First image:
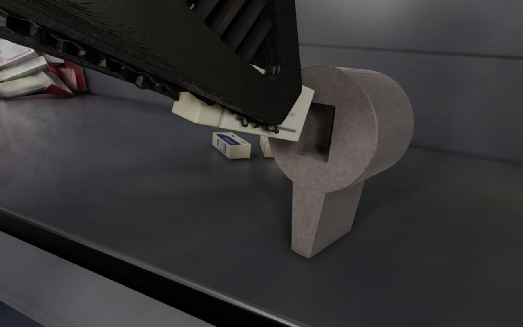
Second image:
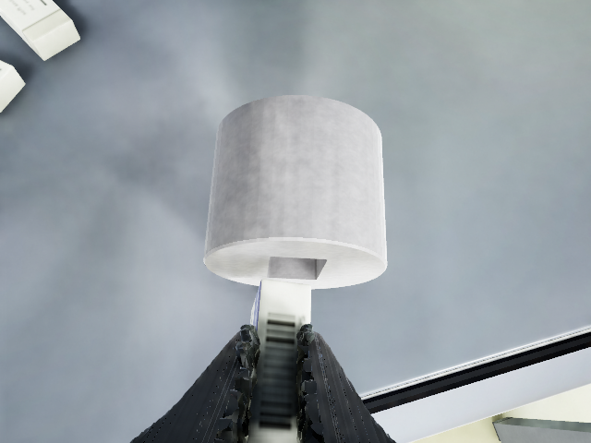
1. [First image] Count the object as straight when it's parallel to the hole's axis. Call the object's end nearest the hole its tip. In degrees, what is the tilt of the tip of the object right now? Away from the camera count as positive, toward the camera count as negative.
+2°

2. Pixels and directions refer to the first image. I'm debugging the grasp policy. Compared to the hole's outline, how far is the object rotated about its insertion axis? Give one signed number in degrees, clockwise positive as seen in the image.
6°

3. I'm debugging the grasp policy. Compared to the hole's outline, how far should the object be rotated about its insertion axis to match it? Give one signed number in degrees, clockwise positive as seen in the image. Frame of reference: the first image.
-6°

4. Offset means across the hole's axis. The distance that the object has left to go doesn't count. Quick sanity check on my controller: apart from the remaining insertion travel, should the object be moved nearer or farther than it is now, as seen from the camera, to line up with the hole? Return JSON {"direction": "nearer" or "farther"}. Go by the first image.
{"direction": "nearer"}

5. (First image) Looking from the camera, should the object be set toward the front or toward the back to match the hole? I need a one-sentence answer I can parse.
It should be set toward the front.

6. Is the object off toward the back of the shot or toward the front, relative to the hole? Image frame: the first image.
Toward the back

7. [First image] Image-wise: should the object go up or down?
Down

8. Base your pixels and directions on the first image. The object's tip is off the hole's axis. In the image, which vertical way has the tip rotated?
Down

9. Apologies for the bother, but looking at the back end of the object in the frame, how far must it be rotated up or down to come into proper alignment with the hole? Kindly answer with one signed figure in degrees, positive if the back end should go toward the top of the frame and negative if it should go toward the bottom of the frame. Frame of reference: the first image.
-13°

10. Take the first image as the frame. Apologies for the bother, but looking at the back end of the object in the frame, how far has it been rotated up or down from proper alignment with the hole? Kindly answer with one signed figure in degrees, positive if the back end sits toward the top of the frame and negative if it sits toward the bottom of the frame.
+13°
